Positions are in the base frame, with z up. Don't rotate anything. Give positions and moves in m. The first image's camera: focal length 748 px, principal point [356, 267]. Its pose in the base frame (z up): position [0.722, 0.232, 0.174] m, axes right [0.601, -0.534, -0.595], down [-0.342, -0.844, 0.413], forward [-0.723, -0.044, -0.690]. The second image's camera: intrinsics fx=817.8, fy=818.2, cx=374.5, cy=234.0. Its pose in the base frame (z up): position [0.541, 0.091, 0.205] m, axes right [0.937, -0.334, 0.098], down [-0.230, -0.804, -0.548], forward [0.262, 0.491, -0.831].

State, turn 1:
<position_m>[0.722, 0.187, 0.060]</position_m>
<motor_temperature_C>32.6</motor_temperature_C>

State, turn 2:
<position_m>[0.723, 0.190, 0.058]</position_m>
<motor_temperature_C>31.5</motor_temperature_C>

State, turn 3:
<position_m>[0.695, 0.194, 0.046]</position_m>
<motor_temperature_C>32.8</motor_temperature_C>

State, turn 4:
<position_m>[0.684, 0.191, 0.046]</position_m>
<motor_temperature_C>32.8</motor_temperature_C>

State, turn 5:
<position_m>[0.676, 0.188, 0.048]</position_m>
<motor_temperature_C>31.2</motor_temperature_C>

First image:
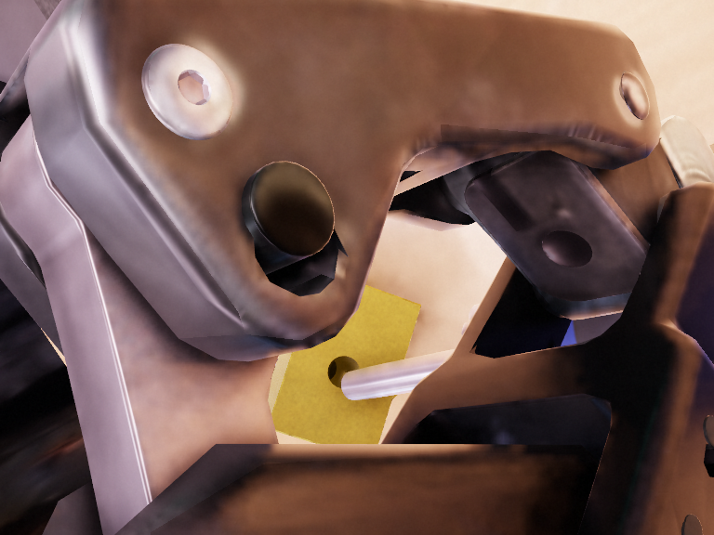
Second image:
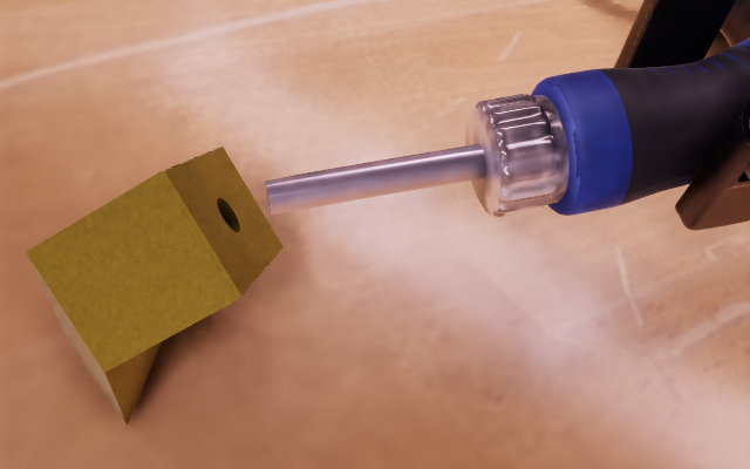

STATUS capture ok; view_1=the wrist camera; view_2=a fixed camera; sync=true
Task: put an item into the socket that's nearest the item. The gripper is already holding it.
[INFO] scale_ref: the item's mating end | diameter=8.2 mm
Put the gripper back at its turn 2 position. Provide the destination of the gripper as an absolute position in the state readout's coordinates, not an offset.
[0.723, 0.190, 0.058]
